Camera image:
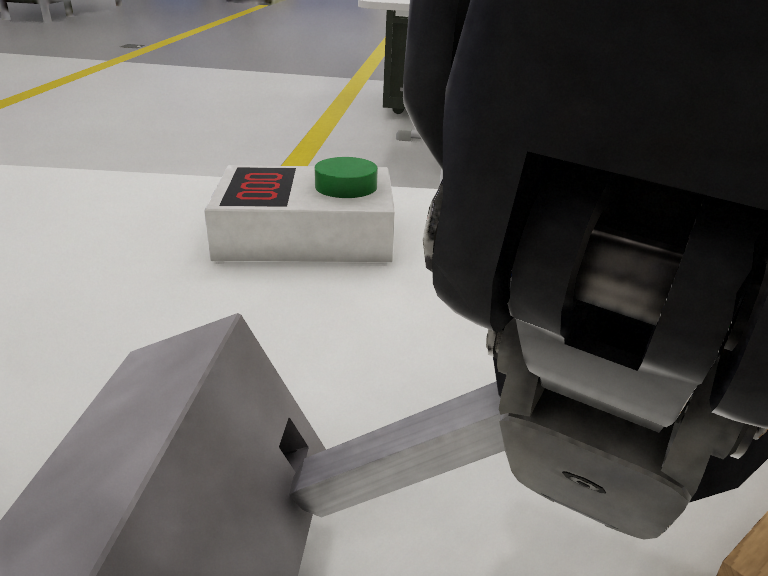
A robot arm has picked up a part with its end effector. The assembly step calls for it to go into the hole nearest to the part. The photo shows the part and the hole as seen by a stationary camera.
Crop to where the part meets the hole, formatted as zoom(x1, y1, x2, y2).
zoom(220, 356, 440, 576)
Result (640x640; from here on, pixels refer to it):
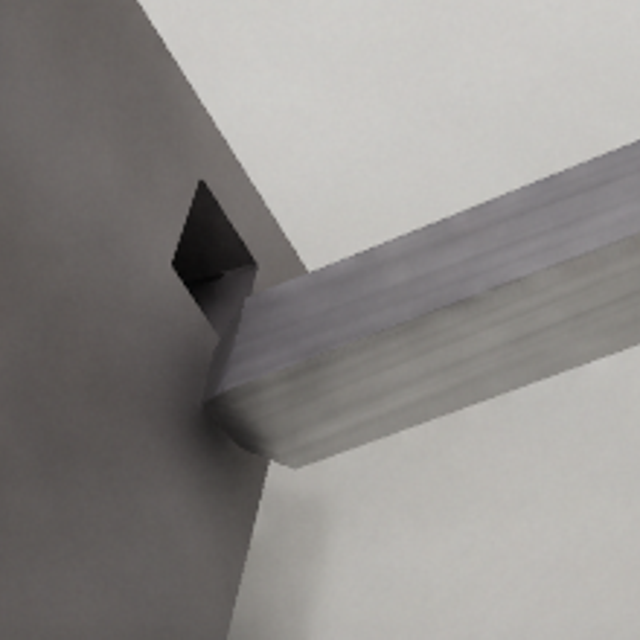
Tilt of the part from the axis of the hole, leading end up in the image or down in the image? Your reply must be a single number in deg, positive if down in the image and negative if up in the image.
+6
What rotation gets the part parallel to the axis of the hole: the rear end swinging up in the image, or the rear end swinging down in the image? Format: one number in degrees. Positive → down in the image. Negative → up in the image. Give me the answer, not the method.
+6
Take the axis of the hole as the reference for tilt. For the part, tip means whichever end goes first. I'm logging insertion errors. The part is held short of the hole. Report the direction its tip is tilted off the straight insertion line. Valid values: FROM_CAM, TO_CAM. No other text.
FROM_CAM
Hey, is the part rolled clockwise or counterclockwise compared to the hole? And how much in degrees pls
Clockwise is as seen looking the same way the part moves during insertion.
Counterclockwise, 3°
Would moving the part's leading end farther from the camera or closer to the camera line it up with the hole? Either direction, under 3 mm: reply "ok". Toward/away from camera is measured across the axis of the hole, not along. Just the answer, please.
Farther
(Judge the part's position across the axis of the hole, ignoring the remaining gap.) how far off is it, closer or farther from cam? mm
closer, 4.0 mm
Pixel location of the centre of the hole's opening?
(216, 265)
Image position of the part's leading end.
(225, 400)
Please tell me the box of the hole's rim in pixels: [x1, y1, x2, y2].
[170, 175, 258, 357]
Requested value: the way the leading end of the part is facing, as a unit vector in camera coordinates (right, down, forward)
[-0.86, 0.41, 0.31]
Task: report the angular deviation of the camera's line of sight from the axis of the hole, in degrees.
62°
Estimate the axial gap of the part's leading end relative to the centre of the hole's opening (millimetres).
0.5 mm
